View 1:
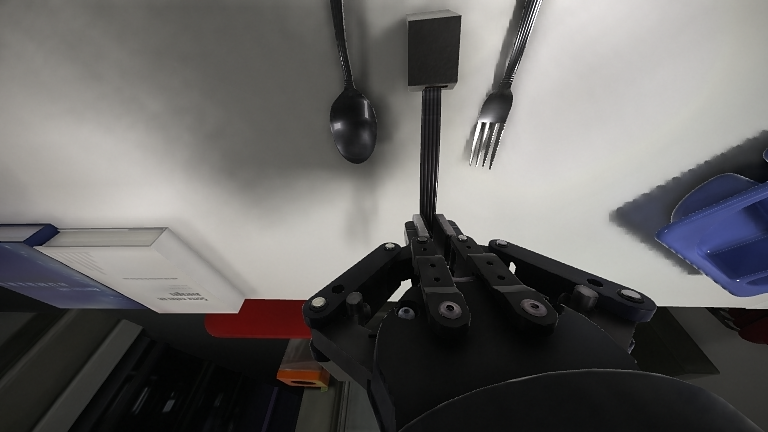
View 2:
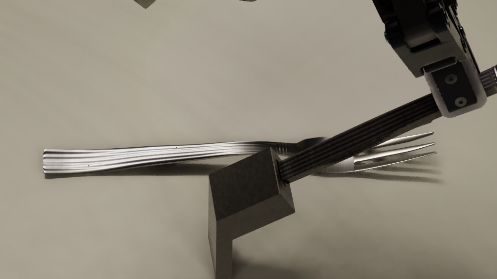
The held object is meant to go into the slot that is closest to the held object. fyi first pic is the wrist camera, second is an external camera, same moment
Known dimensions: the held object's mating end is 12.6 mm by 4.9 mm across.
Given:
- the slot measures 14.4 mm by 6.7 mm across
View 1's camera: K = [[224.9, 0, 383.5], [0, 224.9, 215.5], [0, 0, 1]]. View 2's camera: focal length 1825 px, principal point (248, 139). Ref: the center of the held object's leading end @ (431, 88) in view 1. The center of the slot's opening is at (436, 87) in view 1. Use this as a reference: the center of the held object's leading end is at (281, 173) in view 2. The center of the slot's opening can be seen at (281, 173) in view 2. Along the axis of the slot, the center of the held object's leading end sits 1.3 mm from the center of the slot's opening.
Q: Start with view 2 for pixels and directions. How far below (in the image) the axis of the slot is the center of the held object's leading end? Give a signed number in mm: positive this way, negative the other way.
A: 0.4

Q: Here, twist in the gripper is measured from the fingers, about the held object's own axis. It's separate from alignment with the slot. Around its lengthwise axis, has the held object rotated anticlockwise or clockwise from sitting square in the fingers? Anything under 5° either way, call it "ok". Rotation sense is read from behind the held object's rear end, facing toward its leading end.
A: anticlockwise

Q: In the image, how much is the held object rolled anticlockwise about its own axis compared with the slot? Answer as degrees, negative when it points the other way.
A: 3

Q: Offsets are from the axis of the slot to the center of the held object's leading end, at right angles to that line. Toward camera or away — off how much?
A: 4.0 mm toward the camera.
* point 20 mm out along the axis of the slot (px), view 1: (435, 121)
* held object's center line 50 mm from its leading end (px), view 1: (429, 169)
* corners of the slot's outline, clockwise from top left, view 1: (425, 86), (448, 85), (447, 87), (424, 89)
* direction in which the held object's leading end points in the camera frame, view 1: [-0.02, -0.96, -0.29]
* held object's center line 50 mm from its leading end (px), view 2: (378, 130)
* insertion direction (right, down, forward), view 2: [-0.88, 0.40, 0.25]
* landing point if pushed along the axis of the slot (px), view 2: (279, 174)
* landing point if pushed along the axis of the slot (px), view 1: (431, 86)
